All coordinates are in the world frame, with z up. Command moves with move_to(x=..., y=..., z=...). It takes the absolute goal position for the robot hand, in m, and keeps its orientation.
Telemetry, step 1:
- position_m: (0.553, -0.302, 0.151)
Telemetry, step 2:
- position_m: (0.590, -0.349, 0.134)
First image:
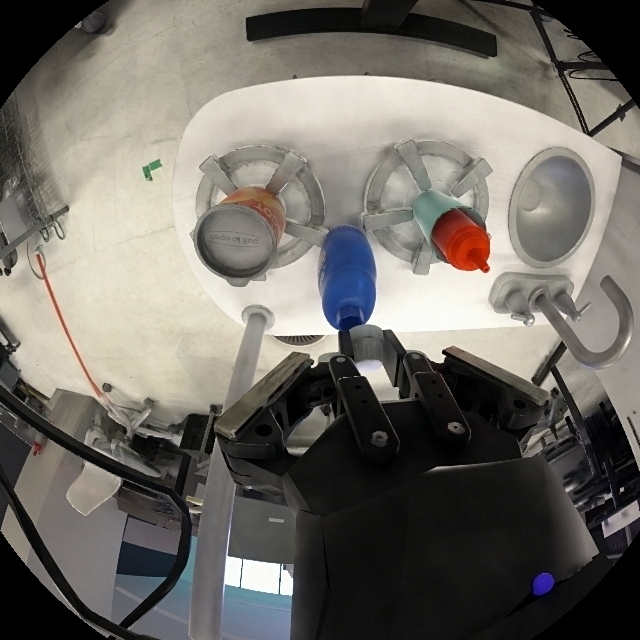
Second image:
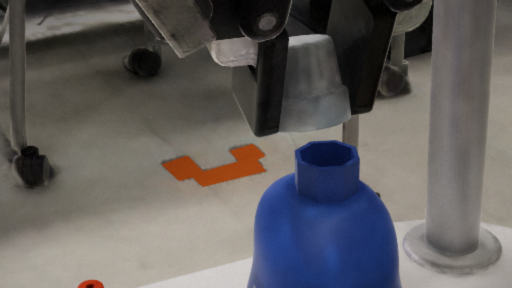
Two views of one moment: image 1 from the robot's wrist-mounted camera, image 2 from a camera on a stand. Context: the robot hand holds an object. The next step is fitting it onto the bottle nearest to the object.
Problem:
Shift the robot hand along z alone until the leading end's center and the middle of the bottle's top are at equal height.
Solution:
move_to(x=0.590, y=-0.349, z=0.120)
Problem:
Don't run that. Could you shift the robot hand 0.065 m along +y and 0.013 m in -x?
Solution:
move_to(x=0.577, y=-0.284, z=0.134)
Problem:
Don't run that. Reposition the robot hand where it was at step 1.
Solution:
move_to(x=0.553, y=-0.302, z=0.151)
